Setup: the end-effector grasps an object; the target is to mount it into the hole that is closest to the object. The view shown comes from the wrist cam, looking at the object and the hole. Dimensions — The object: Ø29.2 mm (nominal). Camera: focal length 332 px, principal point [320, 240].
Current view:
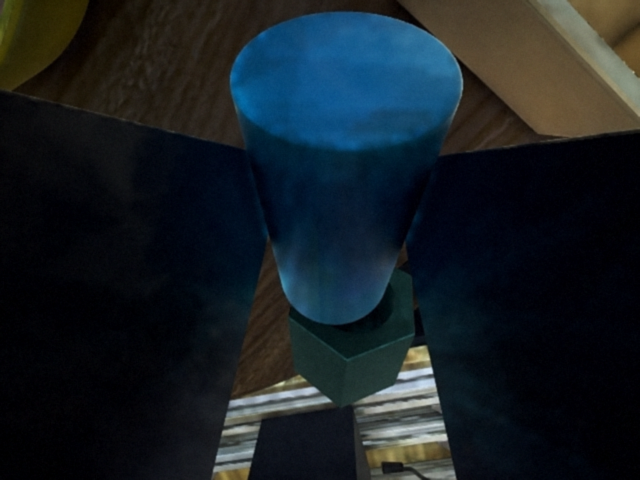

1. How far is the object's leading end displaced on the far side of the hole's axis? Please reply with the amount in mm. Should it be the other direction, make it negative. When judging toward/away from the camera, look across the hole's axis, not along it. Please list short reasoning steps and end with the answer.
Leading end at [333, 273], hole at [353, 295]
Gap along the axis ≈ 27.9 mm
Pushed straight in, it lands at [331, 325]
Its miss has a component of 32.8 px to the near side
Scale that way ≈ 2.44 px/mm
Offset = 32.8 / 2.44 = 13.4 mm
Answer: -13.4
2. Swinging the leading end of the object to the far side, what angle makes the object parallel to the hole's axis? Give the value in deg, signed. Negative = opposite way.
-13
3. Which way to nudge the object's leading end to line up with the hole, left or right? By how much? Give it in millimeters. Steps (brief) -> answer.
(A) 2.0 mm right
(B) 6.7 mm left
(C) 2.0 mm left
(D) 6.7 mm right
Leading end at [333, 273], hole at [353, 295]
Gap along the axis ≈ 27.9 mm
Pushed straight in, it lands at [331, 325]
Its miss has a component of 19.1 px left
Scale that way ≈ 2.85 px/mm
Offset = 19.1 / 2.85 = 6.7 mm
Answer: D
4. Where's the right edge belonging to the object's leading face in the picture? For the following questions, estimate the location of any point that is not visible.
[386, 279]
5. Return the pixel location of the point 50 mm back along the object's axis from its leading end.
[341, 128]
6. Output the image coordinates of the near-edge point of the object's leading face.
[327, 325]
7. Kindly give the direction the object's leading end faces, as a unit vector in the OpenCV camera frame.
[0.01, 0.52, 0.85]
